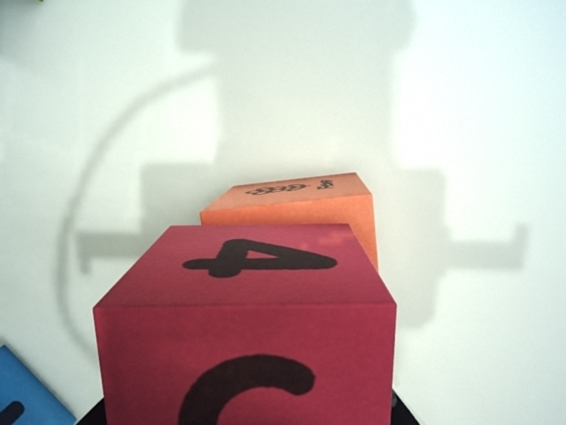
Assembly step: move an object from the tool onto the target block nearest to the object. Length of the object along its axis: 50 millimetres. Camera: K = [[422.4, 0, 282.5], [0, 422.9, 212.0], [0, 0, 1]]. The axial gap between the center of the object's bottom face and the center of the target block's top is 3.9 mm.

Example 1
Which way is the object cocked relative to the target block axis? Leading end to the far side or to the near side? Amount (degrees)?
Near side, 0.5°

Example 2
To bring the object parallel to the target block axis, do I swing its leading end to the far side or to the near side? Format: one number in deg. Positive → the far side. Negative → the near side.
0.5

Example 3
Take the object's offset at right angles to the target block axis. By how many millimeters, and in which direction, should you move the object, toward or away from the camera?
7.4 mm toward the camera

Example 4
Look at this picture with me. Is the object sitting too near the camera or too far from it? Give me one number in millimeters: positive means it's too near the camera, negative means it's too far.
-7.4 mm

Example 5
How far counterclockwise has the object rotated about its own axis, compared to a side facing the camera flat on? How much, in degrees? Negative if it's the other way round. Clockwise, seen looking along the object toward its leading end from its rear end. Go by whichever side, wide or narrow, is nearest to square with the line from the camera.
6.4

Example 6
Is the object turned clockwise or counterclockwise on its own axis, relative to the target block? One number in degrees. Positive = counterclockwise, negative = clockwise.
-6.5

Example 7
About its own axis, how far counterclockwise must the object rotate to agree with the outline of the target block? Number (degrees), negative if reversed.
6.5

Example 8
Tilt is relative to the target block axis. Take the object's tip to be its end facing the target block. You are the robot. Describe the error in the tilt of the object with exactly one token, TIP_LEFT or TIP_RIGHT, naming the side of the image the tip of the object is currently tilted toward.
TIP_LEFT

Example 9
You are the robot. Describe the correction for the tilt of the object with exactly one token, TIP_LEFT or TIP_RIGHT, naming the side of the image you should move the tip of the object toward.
TIP_RIGHT

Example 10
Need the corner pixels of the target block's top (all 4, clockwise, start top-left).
(197, 211), (373, 192), (386, 353), (223, 364)

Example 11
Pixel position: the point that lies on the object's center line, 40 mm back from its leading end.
(252, 396)

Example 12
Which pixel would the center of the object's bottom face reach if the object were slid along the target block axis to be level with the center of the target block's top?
(263, 300)

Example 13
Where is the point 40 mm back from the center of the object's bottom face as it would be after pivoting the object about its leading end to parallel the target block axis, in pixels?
(236, 391)

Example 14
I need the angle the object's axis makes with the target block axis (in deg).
5.1°
